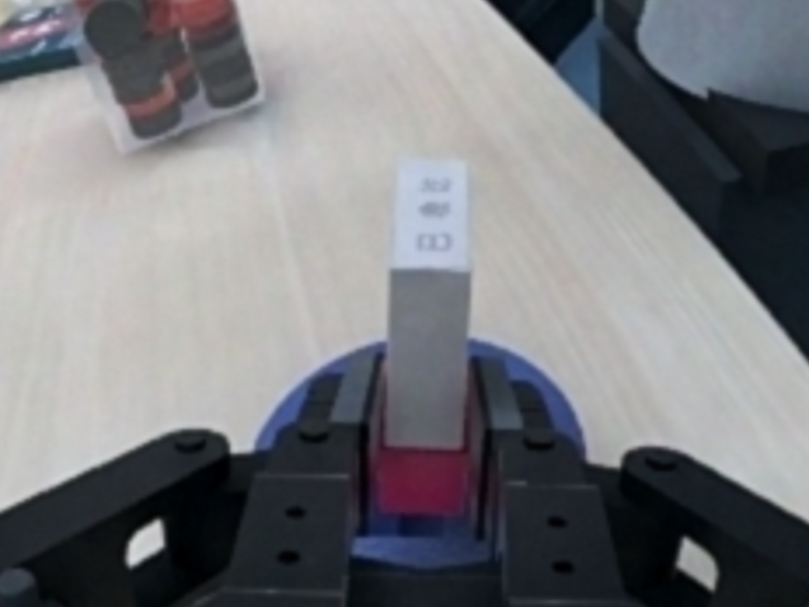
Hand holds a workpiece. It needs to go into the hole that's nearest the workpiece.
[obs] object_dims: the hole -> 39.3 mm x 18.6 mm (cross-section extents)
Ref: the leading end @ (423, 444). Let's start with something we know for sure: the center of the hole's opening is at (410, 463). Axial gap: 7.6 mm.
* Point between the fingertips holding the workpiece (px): (425, 411)
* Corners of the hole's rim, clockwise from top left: (381, 398), (454, 396), (443, 537), (361, 536)
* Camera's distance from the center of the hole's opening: 18.7 cm
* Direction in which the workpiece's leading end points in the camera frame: [-0.02, 0.76, 0.65]
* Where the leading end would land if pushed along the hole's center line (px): (428, 461)
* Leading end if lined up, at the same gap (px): (404, 445)
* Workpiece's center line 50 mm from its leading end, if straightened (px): (381, 288)
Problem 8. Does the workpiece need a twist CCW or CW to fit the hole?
It needs a 4° twist CW.
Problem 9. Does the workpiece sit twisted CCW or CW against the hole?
It sits twisted 4° CCW.
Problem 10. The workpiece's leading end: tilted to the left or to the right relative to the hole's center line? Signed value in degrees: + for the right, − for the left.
-11
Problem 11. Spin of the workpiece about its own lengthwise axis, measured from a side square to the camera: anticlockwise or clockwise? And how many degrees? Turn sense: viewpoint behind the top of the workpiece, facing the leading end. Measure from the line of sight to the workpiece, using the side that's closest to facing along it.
0 deg
